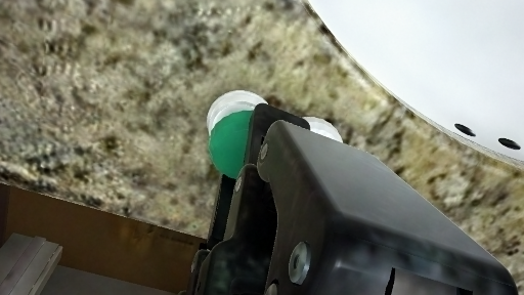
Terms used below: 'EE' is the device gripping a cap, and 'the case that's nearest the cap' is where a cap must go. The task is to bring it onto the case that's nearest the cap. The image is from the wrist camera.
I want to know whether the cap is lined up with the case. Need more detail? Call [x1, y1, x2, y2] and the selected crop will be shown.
[160, 20, 300, 160]
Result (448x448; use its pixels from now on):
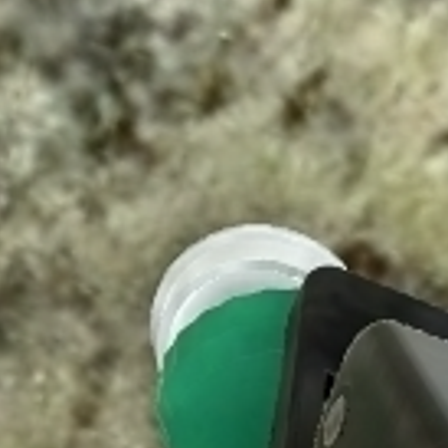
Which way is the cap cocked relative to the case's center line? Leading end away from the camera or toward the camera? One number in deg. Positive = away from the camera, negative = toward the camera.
-18.3
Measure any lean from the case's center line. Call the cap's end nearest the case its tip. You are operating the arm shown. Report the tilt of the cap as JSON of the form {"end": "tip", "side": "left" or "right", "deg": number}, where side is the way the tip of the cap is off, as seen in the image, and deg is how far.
{"end": "tip", "side": "left", "deg": 2.9}
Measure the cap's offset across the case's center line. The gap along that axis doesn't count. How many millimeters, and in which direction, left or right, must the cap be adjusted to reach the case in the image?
4.4 mm, left
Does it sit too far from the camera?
No.
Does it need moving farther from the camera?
Yes.
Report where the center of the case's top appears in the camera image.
(256, 354)
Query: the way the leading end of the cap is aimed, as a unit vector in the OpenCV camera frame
[-0.04, -0.72, 0.70]
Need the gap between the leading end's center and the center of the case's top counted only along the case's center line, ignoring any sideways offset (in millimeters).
15.7 mm
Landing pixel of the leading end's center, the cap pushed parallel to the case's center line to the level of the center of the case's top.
(290, 332)
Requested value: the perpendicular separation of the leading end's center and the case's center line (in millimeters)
5.5 mm
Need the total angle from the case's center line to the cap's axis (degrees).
18.5°
